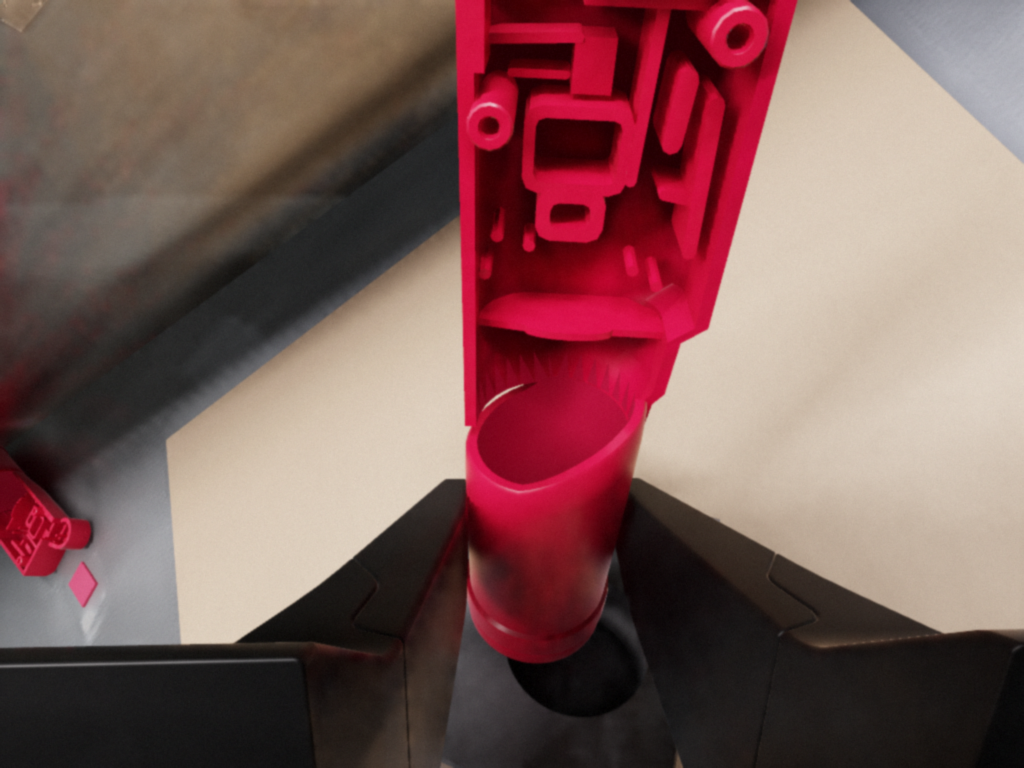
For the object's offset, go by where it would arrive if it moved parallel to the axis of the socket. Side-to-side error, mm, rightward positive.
-9.1 mm
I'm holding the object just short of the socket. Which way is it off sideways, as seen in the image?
Left.
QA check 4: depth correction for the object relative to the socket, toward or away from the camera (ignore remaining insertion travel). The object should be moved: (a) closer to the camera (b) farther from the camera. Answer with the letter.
a
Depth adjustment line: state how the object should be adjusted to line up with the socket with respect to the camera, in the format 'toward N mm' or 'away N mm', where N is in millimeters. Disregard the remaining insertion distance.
toward 4.4 mm
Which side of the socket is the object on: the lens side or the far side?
the far side
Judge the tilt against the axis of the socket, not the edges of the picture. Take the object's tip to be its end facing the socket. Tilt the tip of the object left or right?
Right
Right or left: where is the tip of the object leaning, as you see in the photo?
left
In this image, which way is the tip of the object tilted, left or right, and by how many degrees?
Left, 2 degrees
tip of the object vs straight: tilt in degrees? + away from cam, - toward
-4°
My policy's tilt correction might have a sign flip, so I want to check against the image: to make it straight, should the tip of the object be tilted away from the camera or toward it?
The tip should be tilted away from the camera.
